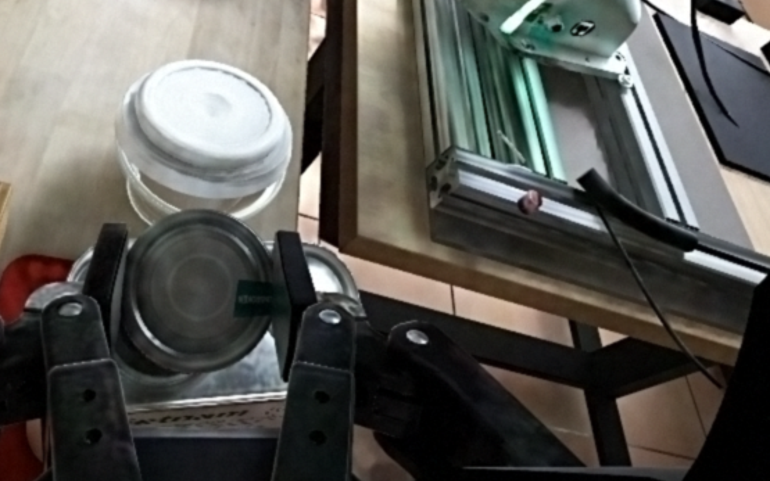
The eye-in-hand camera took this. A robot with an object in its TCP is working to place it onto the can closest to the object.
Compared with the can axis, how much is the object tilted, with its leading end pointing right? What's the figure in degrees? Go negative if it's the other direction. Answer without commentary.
10
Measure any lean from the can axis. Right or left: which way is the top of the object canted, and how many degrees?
Left, 10 degrees
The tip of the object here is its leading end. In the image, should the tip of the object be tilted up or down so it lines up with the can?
down
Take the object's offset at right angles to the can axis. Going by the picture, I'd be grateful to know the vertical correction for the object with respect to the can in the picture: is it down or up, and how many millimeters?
Up, 11 mm
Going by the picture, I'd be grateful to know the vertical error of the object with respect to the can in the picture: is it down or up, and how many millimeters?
Down, 11 mm
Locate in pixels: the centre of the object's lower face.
[195, 292]
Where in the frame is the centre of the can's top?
[168, 307]
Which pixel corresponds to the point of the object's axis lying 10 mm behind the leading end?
[199, 287]
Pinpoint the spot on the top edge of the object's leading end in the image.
[203, 219]
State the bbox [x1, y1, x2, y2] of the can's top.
[112, 255, 221, 365]
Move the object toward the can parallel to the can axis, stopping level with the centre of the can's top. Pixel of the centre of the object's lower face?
[159, 338]
